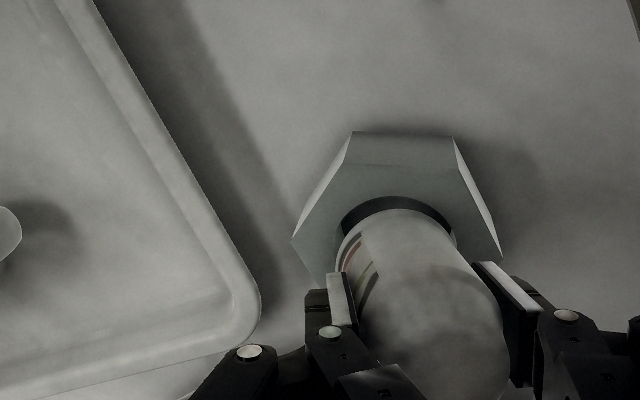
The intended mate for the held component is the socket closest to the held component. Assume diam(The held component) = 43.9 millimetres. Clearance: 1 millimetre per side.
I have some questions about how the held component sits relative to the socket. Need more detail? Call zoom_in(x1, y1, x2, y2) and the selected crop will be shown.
zoom_in(240, 20, 620, 400)
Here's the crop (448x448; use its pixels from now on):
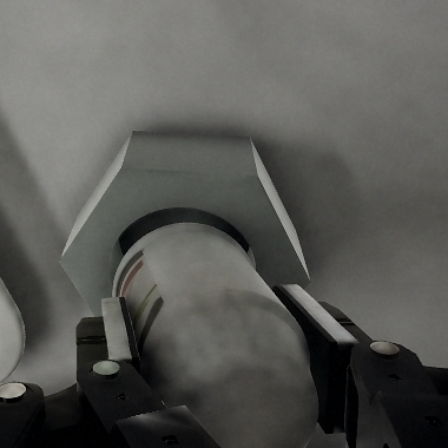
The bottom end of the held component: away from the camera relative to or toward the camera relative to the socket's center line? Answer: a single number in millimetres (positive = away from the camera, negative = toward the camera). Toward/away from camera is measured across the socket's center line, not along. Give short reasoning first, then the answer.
Leading end at (183, 290), socket at (181, 272)
Gap along the axis ≈ 7.5 mm
Pushed straight in, it lands at (184, 277)
Its miss has a component of 4.7 px away from the camera
Scale that way ≈ 2.7 px/mm
Offset = 4.7 / 2.7 = 1.7 mm
Final answer: 1.7
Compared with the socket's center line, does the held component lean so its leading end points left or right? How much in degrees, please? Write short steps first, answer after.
Leading end at (183, 290)
50 mm back along its center line: (224, 370)
If it were straight, that would be at (177, 408)
The difference has a component of 44.2 px right
At about 4.43 px/mm, that's 44.2 / 4.43 = 10.0 mm
Its back end leans asin(10.0 / 50) = 12° that way, so its leading end points left
Final answer: left, 12 degrees
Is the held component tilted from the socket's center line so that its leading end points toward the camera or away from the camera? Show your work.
Leading end at (183, 290)
50 mm back along its center line: (224, 370)
If it were straight, that would be at (177, 408)
The difference has a component of 35.9 px toward the camera
At about 3.36 px/mm, that's 35.9 / 3.36 = 10.7 mm
Its back end leans asin(10.7 / 50) = 12° that way, so its leading end points away from the camera
Final answer: away
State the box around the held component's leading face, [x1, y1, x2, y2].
[112, 221, 254, 356]
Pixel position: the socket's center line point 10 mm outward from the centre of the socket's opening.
(180, 290)
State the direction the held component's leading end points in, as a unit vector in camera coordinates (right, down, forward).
[-0.04, -0.24, 0.97]
